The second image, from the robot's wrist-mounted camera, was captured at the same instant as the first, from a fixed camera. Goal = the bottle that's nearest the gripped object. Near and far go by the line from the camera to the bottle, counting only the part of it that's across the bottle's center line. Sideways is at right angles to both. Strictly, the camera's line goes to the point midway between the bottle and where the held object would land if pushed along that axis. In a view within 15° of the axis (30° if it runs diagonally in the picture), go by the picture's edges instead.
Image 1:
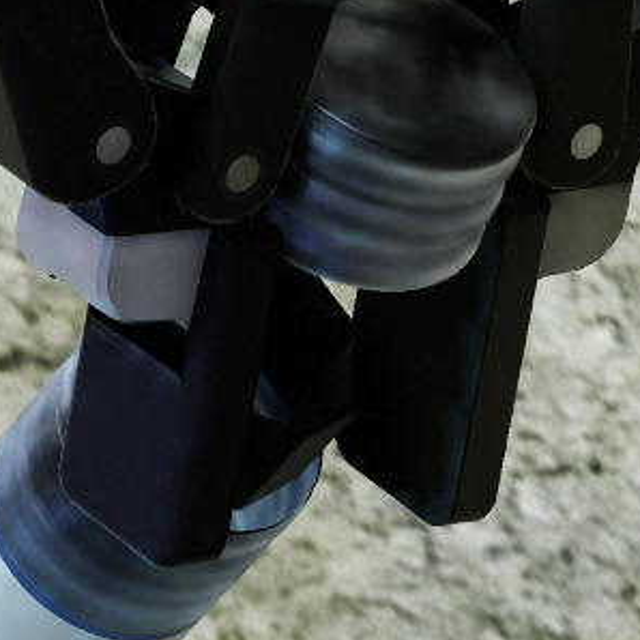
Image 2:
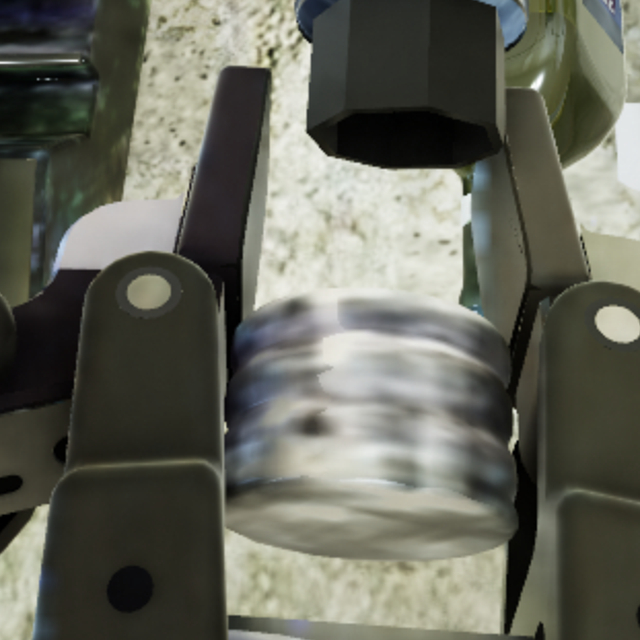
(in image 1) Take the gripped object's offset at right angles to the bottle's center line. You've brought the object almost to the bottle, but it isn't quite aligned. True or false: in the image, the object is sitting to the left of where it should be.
True

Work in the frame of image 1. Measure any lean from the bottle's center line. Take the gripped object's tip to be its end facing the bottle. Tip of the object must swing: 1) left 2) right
1

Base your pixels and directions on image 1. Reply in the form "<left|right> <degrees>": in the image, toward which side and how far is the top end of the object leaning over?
left 13.8

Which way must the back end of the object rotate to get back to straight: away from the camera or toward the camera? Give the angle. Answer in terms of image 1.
Toward the camera, 7.9°
